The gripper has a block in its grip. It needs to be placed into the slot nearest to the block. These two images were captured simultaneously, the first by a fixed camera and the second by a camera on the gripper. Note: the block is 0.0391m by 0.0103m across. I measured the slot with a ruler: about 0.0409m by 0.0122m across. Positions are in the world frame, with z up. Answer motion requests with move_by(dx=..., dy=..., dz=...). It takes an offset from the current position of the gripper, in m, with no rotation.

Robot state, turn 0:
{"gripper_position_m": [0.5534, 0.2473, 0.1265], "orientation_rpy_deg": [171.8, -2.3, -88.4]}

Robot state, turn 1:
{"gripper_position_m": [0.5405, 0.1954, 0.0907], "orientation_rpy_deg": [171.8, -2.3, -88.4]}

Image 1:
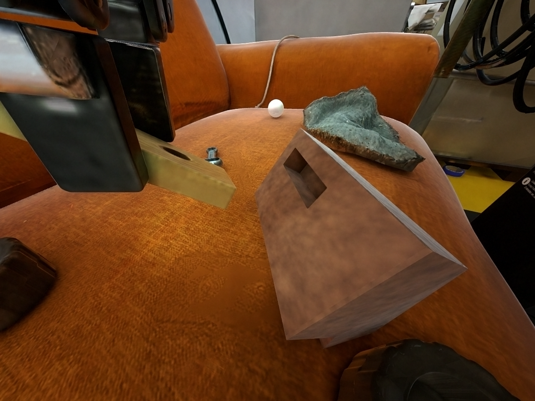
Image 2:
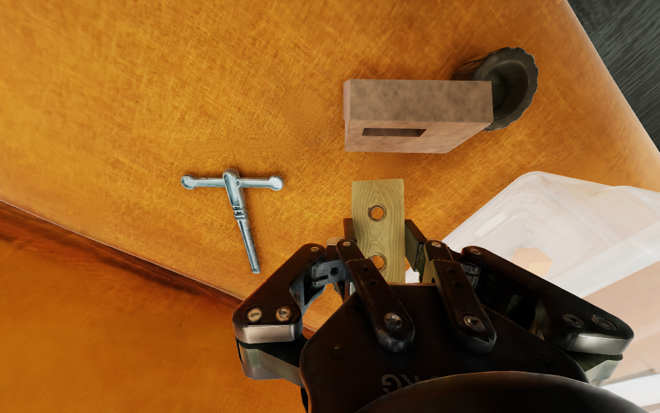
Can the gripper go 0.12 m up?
move_by(dx=0.0000, dy=0.0000, dz=0.1200)
